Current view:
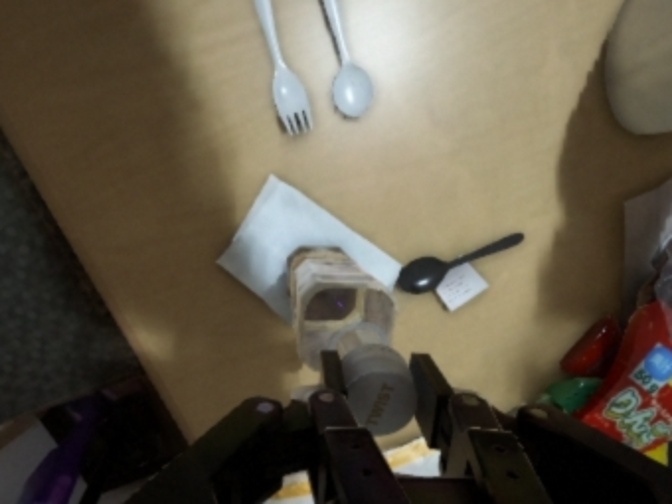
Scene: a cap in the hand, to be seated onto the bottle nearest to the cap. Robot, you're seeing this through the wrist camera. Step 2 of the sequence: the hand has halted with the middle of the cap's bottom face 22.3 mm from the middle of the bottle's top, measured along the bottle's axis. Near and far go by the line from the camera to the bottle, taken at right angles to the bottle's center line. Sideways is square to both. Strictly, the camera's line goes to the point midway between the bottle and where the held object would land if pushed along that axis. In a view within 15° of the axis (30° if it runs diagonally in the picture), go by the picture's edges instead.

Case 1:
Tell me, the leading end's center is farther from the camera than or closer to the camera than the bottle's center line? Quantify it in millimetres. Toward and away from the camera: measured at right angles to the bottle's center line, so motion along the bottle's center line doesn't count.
6.5 mm closer

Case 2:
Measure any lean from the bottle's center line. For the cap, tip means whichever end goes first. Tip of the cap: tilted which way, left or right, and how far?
6° to the right

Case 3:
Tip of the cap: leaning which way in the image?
Right

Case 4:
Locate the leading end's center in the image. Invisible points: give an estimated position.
(371, 378)

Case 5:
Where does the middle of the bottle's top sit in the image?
(367, 367)

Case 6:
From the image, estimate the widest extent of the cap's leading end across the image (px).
76

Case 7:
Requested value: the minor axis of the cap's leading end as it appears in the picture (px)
65

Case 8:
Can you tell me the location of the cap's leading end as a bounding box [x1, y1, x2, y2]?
[334, 344, 409, 409]

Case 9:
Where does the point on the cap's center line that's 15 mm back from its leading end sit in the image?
(377, 396)

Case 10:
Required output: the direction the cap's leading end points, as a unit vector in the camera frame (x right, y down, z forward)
[-0.01, -0.36, 0.93]

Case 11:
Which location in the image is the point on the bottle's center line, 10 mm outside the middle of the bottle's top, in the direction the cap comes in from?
(372, 376)

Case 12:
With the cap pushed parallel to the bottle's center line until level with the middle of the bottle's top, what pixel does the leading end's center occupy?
(360, 357)

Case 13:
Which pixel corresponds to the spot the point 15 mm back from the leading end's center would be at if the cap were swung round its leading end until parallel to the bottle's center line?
(381, 395)

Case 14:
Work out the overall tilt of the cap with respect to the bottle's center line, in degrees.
6
